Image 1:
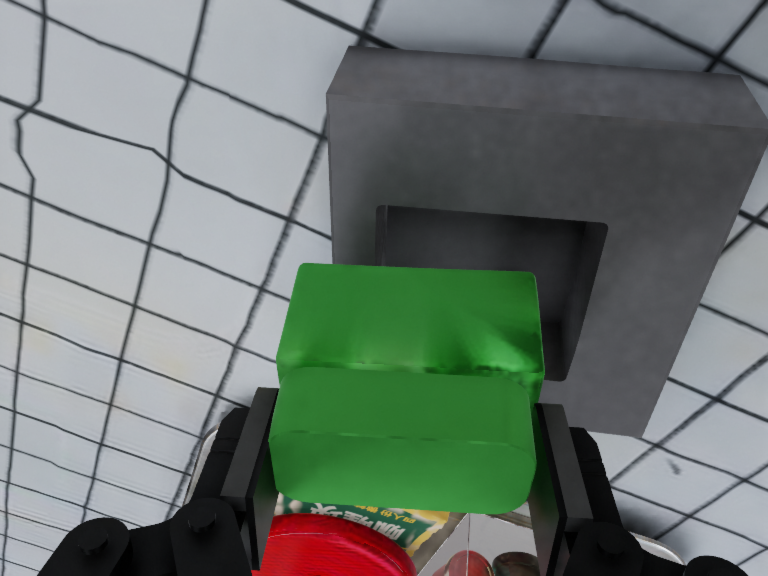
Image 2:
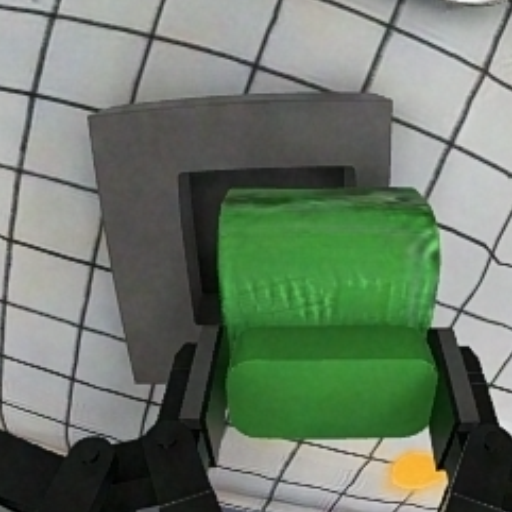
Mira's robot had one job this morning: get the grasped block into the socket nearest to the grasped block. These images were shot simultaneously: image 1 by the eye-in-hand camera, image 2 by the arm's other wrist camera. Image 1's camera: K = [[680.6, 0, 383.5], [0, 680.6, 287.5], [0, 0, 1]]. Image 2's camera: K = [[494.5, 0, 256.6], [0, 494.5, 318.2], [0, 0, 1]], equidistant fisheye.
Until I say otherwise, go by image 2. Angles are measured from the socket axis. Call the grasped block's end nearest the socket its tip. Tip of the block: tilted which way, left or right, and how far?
4° to the right

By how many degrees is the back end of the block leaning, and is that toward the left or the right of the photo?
4°, toward the left.

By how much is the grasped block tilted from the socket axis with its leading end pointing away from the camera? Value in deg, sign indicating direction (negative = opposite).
2

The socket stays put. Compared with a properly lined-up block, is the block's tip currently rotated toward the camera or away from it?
The tip is rotated 2° away from the camera.
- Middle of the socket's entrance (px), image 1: (478, 299)
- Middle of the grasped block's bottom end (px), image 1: (412, 345)
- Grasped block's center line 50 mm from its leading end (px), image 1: (405, 493)
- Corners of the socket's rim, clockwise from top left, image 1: (374, 201), (612, 223), (566, 382), (372, 360)
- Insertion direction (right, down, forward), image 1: [0.14, -0.64, 0.75]
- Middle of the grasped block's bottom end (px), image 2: (322, 272)
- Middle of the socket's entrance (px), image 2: (269, 250)
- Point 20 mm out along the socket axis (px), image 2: (269, 271)
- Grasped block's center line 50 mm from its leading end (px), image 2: (328, 347)
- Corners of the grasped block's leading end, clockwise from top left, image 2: (227, 187), (416, 186), (402, 346), (239, 346)
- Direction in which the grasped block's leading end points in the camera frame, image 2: [0.08, -0.49, 0.87]
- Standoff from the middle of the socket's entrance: 23.3 mm
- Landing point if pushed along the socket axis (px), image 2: (316, 247)
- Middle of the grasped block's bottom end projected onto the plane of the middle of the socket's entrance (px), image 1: (420, 294)

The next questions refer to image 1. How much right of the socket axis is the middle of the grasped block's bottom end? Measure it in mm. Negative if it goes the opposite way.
-18.8
